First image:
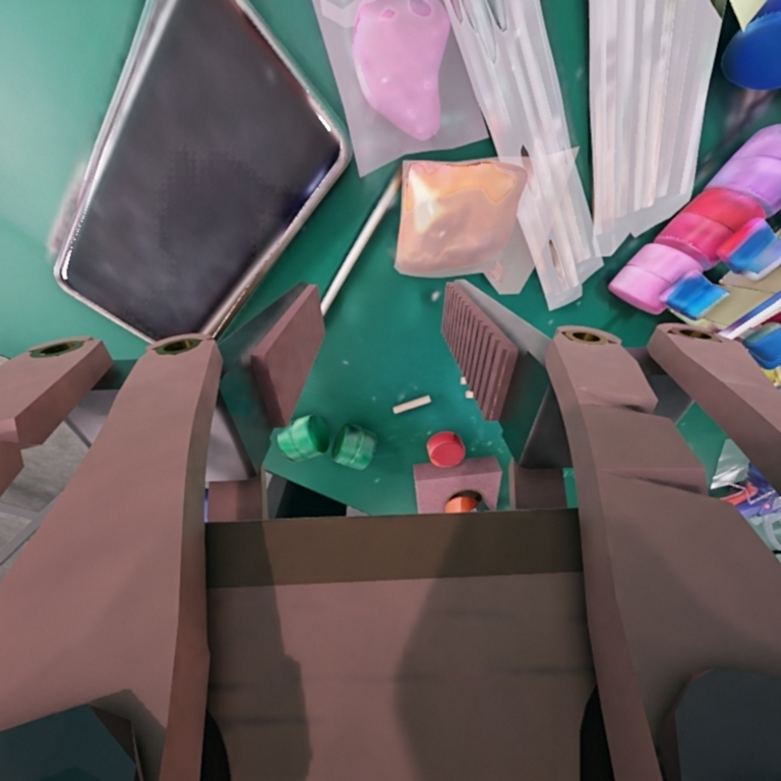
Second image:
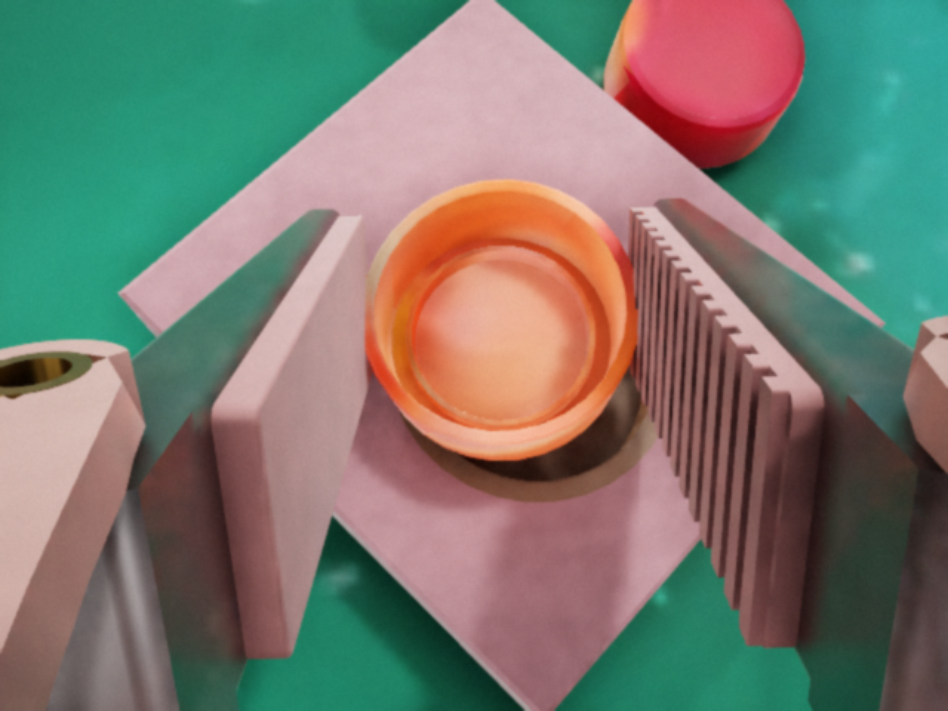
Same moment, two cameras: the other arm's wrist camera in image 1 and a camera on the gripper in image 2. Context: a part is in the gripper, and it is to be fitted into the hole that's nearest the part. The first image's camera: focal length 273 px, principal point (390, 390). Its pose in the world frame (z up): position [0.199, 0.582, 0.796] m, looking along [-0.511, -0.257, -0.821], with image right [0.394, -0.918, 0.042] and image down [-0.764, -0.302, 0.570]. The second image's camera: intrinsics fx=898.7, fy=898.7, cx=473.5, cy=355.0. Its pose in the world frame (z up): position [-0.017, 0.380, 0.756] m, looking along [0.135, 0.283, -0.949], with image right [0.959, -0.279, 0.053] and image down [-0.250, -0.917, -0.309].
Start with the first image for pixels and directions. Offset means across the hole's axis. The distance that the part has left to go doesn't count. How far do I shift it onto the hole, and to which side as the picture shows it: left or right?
5 mm to the right
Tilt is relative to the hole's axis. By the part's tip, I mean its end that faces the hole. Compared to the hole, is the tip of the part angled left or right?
Right.
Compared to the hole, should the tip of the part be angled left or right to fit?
Left.
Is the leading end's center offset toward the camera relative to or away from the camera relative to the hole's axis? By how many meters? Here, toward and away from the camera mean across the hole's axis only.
Away, 0.002 m
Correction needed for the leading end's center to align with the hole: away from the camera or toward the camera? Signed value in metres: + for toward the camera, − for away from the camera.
0.002
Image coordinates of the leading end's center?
(461, 505)
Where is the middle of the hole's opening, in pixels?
(465, 500)
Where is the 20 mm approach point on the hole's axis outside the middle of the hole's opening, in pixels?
(471, 520)
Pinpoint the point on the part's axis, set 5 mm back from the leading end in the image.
(462, 510)
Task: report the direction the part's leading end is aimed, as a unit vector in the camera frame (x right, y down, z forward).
[-0.02, -0.61, 0.79]
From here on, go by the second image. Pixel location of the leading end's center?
(500, 342)
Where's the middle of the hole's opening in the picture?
(534, 356)
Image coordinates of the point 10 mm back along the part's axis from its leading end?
(502, 316)
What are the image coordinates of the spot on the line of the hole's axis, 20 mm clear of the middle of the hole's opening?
(554, 302)
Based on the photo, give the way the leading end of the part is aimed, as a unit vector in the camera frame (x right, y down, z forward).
[0.00, 0.30, 0.95]
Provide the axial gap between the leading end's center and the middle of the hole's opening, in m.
0.003 m
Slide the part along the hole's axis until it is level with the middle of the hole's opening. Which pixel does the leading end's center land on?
(498, 349)
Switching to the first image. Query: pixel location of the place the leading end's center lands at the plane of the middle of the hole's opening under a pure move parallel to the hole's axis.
(461, 502)
